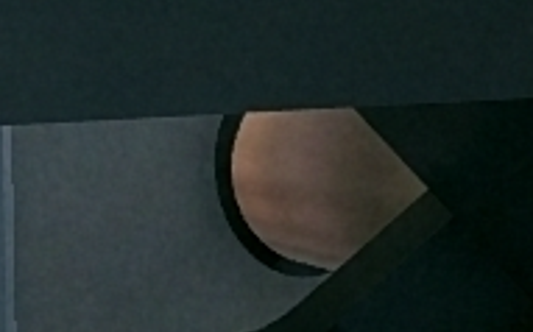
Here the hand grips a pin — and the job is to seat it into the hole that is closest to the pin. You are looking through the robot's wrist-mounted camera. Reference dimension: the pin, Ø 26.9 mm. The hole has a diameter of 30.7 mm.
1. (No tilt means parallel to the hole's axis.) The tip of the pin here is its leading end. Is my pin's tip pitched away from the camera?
Yes.
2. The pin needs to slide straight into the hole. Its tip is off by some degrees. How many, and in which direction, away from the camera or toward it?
12.0 degrees, away from the camera.
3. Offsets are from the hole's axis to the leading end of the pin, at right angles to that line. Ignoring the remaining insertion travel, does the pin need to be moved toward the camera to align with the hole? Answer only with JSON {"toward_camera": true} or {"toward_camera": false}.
{"toward_camera": false}
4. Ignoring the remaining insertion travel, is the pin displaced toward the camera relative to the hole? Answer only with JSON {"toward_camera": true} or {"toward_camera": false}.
{"toward_camera": true}
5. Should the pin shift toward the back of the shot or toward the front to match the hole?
Toward the back
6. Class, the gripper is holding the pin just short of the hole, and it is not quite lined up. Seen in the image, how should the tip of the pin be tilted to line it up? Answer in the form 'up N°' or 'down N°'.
down 5.7°
